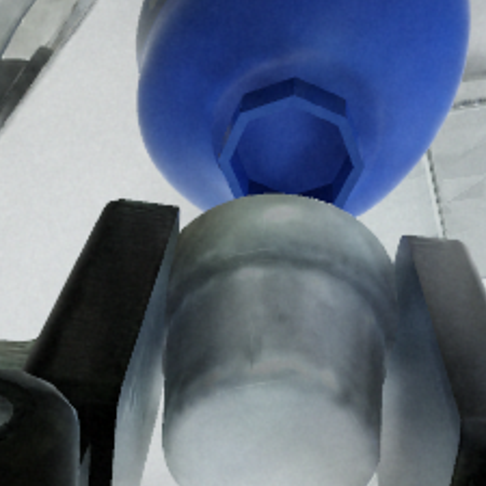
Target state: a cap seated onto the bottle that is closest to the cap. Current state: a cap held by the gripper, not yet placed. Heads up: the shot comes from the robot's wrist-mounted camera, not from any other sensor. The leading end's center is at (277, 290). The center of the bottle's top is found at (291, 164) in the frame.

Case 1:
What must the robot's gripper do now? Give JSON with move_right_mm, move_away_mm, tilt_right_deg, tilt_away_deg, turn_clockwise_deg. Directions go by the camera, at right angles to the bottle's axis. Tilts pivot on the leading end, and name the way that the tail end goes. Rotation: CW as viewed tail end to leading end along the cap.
{"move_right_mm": 0.7, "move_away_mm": 3.7, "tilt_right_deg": -1, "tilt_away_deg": -5, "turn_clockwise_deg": 0}
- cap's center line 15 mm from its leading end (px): (274, 389)
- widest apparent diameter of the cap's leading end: 239 px
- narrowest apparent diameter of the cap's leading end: 188 px
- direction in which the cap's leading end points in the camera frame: [0.01, -0.59, 0.81]
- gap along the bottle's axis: 36.9 mm
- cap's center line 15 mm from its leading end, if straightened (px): (272, 378)
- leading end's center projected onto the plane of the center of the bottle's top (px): (287, 139)
